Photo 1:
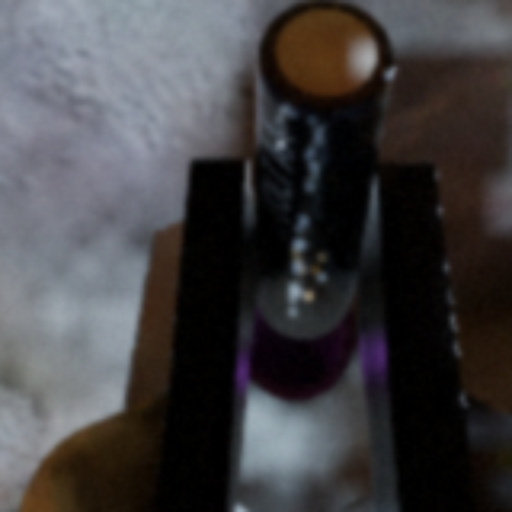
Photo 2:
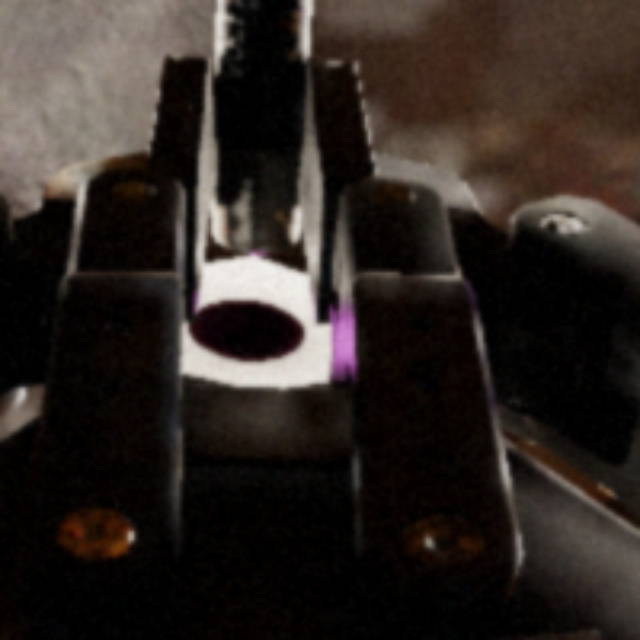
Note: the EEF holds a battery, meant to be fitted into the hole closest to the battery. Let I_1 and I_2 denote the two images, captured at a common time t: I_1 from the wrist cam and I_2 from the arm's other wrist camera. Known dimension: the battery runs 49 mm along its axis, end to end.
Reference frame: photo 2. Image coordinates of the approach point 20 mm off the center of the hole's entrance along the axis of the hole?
(257, 215)

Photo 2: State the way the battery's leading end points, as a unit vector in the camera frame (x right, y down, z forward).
[-0.07, 0.95, 0.29]

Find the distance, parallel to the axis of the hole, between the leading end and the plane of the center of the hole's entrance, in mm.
16.5 mm

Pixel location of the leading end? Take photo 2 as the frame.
(254, 241)

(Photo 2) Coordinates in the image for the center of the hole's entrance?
(246, 329)

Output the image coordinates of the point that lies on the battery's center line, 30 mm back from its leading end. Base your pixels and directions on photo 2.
(269, 53)

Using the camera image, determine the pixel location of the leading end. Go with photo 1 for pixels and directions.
(302, 289)

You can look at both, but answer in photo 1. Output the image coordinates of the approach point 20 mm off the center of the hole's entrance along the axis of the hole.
(306, 263)

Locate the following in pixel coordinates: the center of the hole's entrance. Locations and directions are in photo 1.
(292, 328)

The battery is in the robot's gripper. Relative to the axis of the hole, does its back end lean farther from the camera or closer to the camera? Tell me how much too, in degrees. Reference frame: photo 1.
Closer, 1°

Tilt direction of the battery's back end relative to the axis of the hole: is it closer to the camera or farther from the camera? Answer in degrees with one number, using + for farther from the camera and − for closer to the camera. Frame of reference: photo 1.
-1

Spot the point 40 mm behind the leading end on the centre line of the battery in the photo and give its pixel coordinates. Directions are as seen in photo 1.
(334, 114)

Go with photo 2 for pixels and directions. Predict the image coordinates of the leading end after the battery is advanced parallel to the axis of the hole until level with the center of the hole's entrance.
(246, 335)

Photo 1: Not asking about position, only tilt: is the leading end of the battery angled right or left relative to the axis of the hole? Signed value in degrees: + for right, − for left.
1

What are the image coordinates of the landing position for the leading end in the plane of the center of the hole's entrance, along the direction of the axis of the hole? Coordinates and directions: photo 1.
(292, 341)
